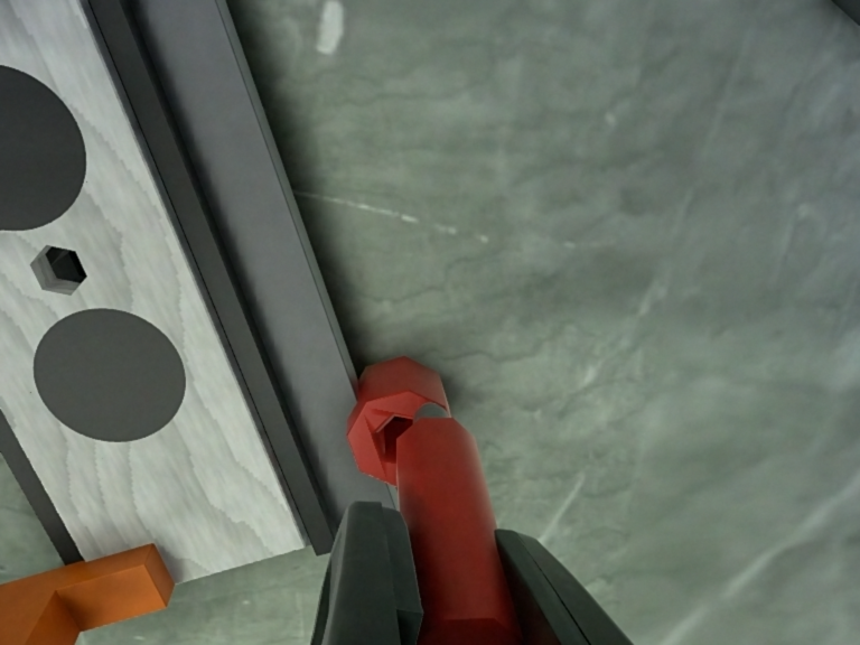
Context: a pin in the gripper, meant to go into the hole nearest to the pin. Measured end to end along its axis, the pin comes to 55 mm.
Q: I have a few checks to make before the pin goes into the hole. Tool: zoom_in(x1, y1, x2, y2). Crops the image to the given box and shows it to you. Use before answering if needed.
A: zoom_in(330, 330, 550, 550)
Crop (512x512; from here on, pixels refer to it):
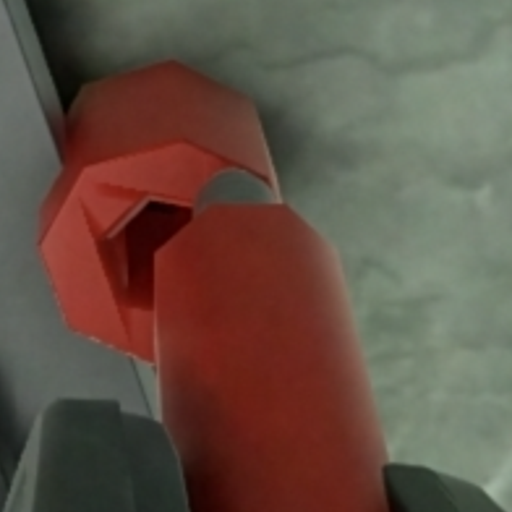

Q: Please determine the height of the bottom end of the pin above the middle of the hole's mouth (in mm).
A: 2.0 mm

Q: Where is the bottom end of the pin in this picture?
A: x=231, y=190

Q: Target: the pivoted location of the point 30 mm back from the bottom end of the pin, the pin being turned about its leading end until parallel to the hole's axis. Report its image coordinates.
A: x=274, y=433

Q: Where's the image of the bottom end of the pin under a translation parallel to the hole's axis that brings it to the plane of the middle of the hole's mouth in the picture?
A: x=229, y=177

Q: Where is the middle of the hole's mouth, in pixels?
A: x=168, y=255

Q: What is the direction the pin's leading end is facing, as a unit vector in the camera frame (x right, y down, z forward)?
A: [-0.07, -0.36, 0.93]

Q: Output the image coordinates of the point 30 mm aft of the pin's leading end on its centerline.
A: x=267, y=438

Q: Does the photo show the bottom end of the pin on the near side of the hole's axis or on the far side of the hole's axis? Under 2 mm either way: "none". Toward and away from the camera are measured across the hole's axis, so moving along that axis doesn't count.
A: Near side

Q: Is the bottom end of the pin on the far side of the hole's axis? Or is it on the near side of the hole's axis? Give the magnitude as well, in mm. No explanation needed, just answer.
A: Near side, 5.8 mm

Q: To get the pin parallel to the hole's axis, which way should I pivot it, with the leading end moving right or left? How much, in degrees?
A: Left, 1 degree
